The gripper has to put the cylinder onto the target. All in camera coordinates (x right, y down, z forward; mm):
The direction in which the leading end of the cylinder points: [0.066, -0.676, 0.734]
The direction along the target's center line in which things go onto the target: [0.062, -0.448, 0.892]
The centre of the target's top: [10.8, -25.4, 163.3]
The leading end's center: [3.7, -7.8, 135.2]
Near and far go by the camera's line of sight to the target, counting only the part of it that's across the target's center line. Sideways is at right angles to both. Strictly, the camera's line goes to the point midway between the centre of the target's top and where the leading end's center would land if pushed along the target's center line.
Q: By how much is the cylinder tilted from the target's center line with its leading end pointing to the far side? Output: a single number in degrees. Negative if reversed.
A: -16
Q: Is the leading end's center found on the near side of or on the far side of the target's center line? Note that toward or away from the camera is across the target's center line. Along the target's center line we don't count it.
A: Far side
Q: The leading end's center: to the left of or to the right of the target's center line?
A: Left
